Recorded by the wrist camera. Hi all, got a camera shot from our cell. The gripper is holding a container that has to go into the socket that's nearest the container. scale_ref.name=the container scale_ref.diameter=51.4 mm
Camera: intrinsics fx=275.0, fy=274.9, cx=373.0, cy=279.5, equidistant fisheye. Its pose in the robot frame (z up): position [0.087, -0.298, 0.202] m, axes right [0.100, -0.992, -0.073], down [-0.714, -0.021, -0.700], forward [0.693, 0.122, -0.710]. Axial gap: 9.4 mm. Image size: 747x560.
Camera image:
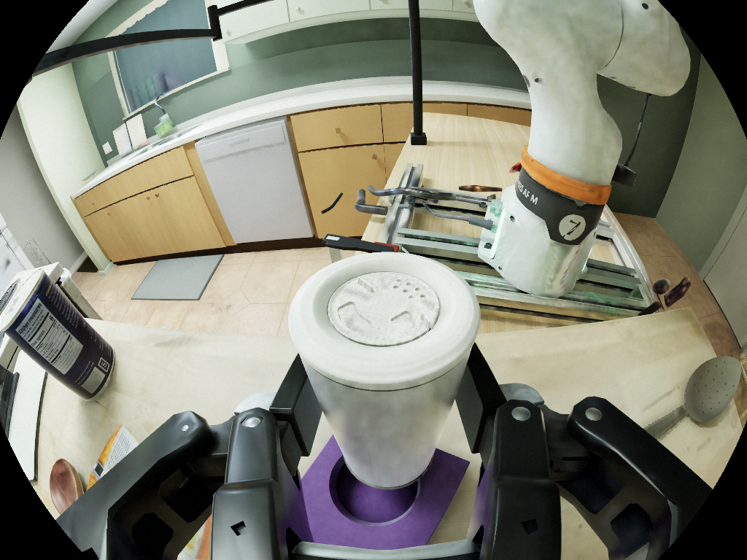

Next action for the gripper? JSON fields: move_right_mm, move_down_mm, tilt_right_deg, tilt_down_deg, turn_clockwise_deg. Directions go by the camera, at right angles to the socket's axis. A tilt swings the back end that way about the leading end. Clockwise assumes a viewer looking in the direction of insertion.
{"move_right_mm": -8.7, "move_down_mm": 21.8, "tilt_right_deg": -1, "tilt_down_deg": 10, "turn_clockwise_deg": 0}
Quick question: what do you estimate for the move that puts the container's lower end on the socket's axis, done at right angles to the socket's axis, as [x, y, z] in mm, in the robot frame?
[-22.5, 6.5, 0.0]
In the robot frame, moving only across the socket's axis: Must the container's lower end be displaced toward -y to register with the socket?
No
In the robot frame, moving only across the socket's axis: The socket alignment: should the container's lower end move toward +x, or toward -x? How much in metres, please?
-x, 0.0225 m
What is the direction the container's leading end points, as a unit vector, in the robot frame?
[-0.17, 0.00, -0.99]
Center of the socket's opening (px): x=374, y=484
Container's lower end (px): x=388, y=447
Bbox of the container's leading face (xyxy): [343, 408, 434, 489]
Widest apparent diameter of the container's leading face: 91 px
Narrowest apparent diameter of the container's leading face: 80 px
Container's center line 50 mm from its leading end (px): x=387, y=408
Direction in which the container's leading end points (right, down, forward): [0.05, 0.81, 0.58]
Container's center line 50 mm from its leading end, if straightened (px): x=385, y=427
